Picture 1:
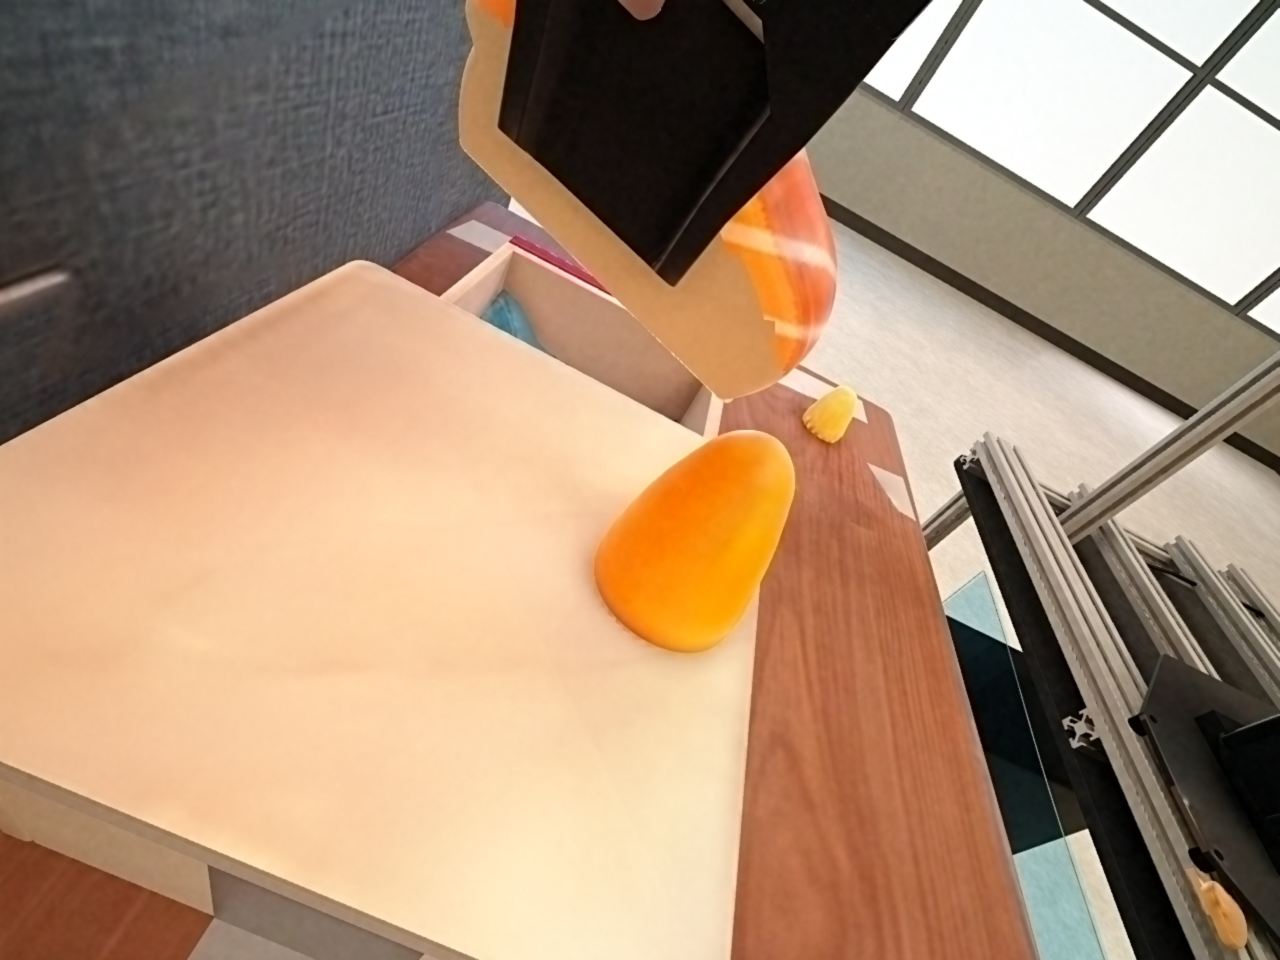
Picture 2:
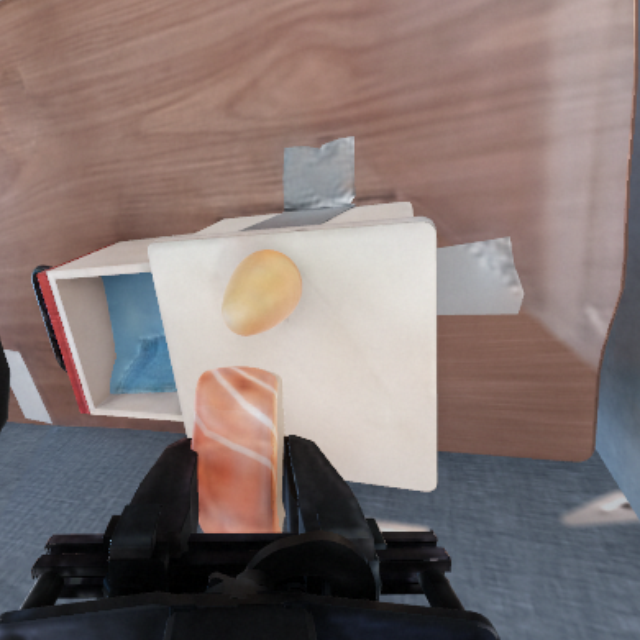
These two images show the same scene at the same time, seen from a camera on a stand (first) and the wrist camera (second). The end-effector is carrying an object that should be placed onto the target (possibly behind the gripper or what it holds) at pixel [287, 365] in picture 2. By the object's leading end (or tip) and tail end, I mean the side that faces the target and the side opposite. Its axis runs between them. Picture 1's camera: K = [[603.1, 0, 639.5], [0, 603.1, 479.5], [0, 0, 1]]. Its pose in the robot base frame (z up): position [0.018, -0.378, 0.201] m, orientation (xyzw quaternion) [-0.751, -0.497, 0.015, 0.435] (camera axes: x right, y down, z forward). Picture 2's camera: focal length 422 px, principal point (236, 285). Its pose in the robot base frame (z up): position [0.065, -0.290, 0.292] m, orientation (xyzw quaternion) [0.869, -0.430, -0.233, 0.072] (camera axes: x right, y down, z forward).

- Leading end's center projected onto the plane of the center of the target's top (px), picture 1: (505, 532)
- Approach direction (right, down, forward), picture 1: [-0.41, 0.67, 0.62]

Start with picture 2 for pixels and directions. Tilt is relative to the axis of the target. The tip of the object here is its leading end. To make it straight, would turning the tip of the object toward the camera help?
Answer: Yes
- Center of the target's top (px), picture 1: (475, 510)
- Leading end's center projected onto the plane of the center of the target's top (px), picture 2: (289, 352)
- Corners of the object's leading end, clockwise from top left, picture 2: (208, 367), (282, 368), (288, 507), (214, 501)

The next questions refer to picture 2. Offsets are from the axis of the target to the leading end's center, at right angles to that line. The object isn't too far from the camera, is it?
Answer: No, it isn't.
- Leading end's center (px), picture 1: (630, 249)
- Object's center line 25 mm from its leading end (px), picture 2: (230, 464)

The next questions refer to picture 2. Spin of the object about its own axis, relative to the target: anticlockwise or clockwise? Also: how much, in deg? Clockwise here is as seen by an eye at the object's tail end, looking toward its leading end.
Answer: Clockwise, 1°

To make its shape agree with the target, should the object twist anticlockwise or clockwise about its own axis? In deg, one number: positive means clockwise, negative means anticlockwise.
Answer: -1
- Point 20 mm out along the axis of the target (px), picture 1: (499, 447)
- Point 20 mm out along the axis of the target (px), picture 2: (278, 385)
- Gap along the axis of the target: 69 mm
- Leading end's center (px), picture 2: (247, 436)

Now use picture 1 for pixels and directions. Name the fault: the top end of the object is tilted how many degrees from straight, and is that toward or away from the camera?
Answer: 10 degrees toward the camera

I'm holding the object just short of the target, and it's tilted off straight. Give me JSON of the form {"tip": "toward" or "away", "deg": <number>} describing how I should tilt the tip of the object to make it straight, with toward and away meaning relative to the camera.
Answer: {"tip": "toward", "deg": 10}
